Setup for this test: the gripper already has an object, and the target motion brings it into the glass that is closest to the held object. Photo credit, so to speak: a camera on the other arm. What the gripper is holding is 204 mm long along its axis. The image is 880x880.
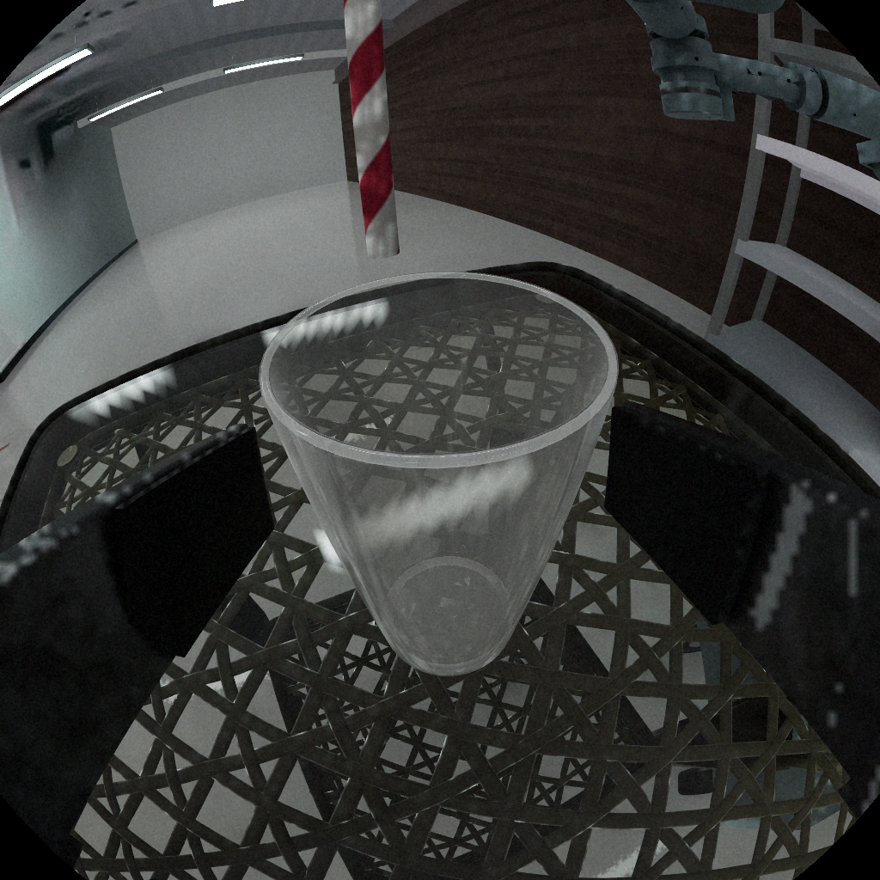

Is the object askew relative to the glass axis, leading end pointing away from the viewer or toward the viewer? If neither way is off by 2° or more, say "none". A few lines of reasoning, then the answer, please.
If it were straight, the object would be seen about 74° from end-on
It's seen about 74° from end-on
Its top leans 74 - 74 = 0°
So: none
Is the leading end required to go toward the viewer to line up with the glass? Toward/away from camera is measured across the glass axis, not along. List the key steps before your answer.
Leading end at [383, 253], glass at [437, 329]
Gap along the axis ≈ 6.5 mm
Pushed straight in, it lands at [386, 282]
Its miss has a component of 50.5 px away from the viewer
Scale that way ≈ 2.1 px/mm
Offset = 50.5 / 2.1 = 24.0 mm
So: yes
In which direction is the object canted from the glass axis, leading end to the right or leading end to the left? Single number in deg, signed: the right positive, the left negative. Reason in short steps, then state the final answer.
Leading end at [383, 253]
50 mm back along its center line: [363, 17]
If it were straight, that would be at [365, 17]
The difference has a component of 2.4 px to the left
At about 5.69 px/mm, that's 2.4 / 5.69 = 0.4 mm
Its top leans asin(0.4 / 50) = 0° that way
So: 0
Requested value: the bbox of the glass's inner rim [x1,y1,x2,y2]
[272, 273, 606, 451]
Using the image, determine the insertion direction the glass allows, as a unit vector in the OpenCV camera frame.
[0.03, 0.72, 0.69]
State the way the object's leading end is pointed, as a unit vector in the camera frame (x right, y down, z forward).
[0.04, 0.71, 0.70]
